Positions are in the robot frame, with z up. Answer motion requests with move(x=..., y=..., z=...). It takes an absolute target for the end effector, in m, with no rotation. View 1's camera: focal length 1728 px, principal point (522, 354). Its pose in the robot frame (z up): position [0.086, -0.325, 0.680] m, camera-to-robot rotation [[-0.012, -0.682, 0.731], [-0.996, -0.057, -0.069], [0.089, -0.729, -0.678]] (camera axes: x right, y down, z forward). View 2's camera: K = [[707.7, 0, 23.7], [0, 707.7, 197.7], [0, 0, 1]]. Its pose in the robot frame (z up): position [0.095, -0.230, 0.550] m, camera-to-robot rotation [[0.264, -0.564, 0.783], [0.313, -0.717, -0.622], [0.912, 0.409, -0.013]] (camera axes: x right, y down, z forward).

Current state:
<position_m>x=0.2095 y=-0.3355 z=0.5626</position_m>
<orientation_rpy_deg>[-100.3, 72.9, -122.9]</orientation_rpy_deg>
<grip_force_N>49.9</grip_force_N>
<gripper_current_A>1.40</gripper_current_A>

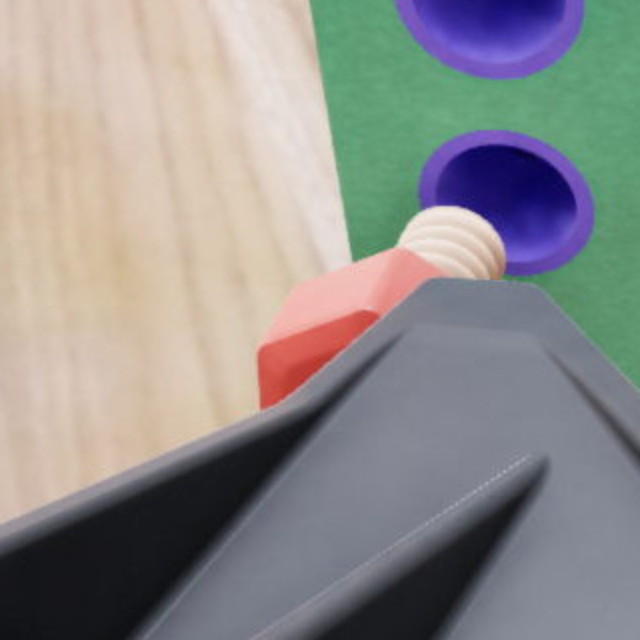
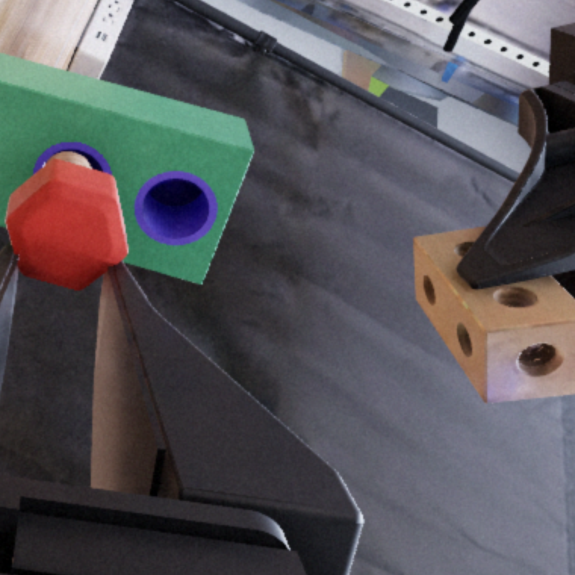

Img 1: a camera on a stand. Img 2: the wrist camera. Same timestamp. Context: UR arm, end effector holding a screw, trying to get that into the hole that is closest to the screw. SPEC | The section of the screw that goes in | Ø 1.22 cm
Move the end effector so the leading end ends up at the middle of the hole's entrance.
move(x=0.2156, y=-0.3411, z=0.5647)
